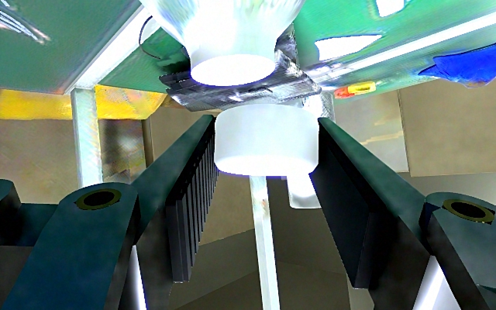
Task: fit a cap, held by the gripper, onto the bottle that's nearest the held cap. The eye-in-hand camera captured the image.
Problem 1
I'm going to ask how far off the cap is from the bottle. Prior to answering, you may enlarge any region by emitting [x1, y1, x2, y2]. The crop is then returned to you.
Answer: [110, 0, 370, 260]
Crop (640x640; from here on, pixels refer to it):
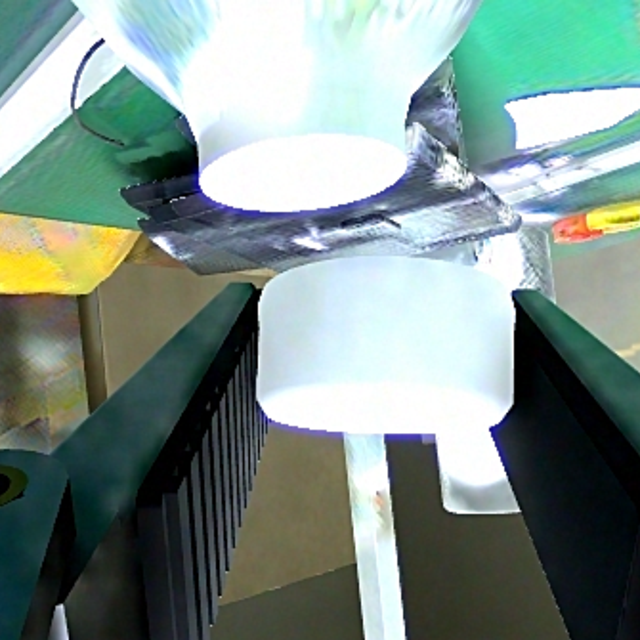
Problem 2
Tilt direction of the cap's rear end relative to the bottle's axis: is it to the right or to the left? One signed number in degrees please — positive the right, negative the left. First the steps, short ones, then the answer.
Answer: Leading end at (385, 301)
10 mm back along its center line: (383, 369)
If it were straight, that would be at (393, 370)
The difference has a component of 9.5 px to the left
At about 7.09 px/mm, that's 9.5 / 7.09 = 1.3 mm
Its rear end leans asin(1.3 / 10) = 7° that way, so its leading end points to the right
Answer: -7
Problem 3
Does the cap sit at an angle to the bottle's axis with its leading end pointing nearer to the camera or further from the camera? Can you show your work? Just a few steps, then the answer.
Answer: If it were straight, the cap would be seen about 81° from end-on
It's seen about 72° from end-on
Its rear end leans 81 - 72 = 9° nearer to the camera, so its leading end points further from the camera
Answer: further
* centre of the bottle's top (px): (304, 178)
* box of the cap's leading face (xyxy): [259, 254, 512, 334]
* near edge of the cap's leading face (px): (390, 254)
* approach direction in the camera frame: [-0.11, -0.99, 0.06]
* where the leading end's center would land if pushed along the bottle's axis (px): (370, 169)
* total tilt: 11 deg
